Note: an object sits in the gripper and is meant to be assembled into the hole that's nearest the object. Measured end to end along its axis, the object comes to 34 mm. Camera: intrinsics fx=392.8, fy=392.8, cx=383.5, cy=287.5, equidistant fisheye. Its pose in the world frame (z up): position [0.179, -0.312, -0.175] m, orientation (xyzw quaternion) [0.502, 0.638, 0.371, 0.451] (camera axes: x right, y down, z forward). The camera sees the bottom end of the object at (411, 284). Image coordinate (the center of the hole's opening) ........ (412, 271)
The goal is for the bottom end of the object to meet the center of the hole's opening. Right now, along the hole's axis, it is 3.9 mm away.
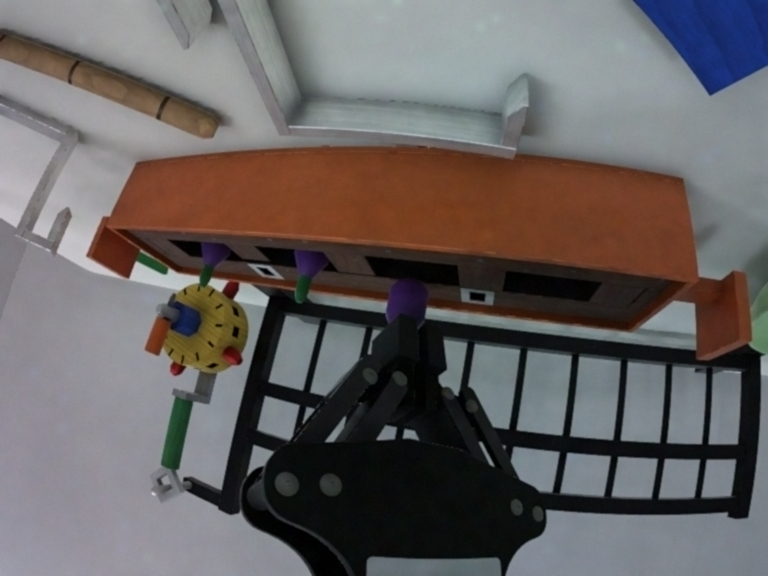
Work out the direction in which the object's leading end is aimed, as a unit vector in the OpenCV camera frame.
[0.20, -0.88, 0.43]
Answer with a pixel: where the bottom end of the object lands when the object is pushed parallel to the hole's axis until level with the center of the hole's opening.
(413, 274)
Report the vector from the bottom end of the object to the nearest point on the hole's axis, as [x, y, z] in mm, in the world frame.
[-3.0, -0.7, 0.0]
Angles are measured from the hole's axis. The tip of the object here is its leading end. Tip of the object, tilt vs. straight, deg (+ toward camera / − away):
-7°
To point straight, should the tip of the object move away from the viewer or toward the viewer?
toward
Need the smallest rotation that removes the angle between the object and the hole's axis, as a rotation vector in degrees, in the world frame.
[0, 7, 0]
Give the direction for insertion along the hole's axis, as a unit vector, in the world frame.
[0.00, 0.00, -1.00]
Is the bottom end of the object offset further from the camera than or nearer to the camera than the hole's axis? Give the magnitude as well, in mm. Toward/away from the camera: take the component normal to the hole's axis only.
3.1 mm further
